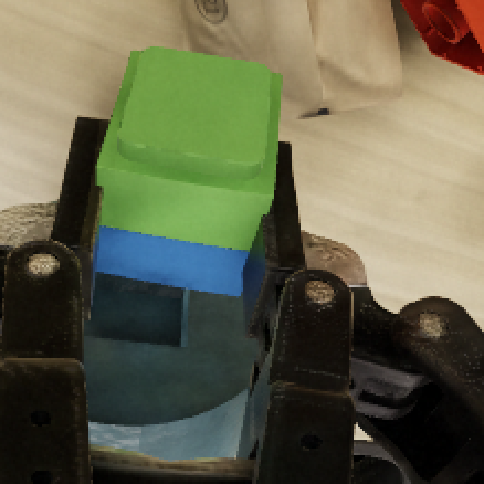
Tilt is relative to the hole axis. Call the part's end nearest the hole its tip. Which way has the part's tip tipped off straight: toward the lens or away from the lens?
Away from the lens, by 16°.

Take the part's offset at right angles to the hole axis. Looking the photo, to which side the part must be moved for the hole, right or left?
Left

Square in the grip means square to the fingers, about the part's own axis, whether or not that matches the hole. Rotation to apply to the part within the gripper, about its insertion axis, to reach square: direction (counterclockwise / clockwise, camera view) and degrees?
counterclockwise, 5°

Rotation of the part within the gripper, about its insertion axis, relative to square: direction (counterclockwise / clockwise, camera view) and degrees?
clockwise, 5°

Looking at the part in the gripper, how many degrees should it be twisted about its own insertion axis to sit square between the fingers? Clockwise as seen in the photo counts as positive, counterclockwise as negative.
-5°

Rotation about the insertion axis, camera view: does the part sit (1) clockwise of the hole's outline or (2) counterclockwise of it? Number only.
1

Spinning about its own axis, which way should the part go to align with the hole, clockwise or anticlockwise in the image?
It should go anticlockwise.

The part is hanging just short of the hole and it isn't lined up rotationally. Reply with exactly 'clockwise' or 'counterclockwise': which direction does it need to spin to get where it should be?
counterclockwise
